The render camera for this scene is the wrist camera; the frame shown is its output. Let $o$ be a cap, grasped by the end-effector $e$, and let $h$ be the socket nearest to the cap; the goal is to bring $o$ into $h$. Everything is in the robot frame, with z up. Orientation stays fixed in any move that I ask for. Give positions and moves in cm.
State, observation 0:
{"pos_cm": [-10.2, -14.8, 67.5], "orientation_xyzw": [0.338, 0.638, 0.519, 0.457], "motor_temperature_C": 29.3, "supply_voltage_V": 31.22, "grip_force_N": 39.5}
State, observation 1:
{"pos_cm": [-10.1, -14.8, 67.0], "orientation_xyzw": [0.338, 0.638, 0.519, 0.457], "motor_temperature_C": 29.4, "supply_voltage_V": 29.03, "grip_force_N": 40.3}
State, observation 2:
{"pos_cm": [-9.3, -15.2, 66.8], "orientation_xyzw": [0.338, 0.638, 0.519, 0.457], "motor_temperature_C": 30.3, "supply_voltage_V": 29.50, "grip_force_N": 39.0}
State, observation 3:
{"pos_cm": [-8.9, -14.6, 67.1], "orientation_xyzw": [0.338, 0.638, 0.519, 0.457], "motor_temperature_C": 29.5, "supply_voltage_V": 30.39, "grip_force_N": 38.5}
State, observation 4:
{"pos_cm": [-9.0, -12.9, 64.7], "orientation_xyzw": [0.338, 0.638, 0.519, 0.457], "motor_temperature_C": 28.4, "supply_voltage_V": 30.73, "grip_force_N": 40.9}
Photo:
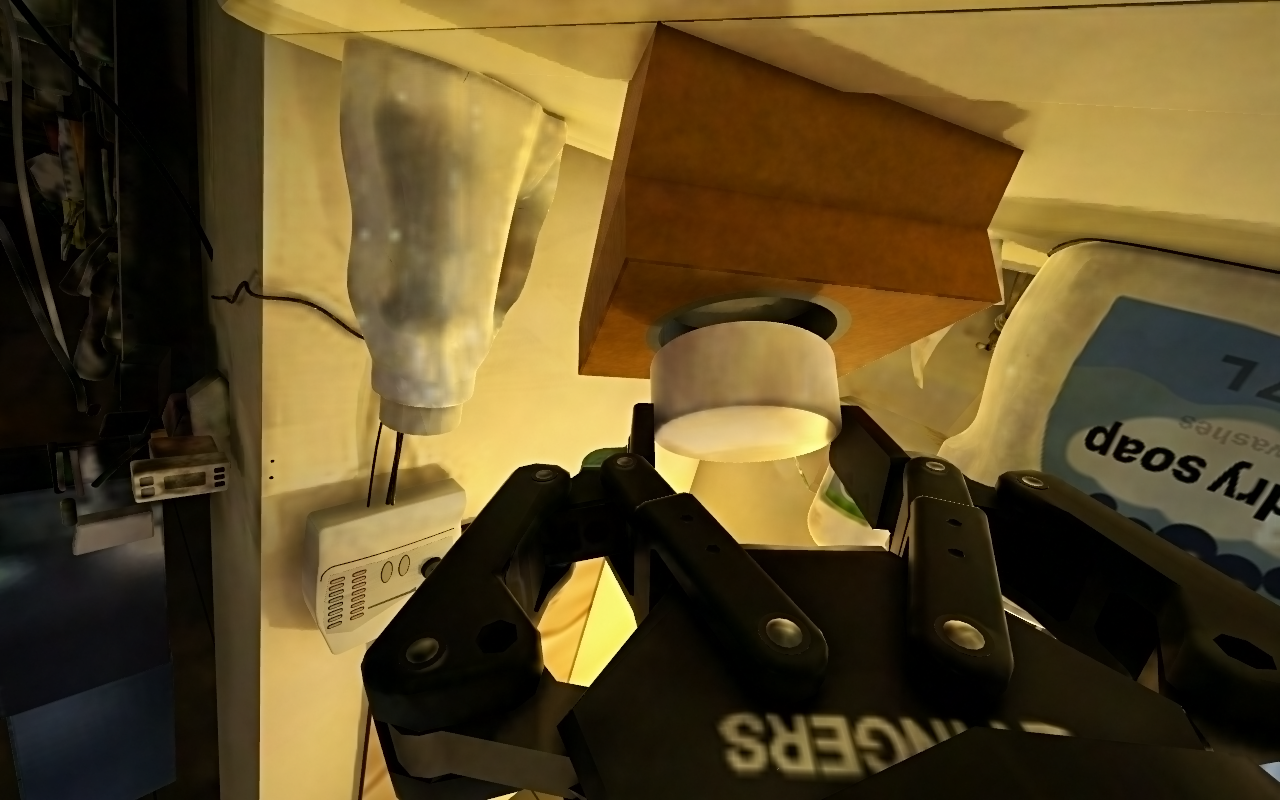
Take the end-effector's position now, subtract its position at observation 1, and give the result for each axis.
[1.1, 1.9, -2.3]
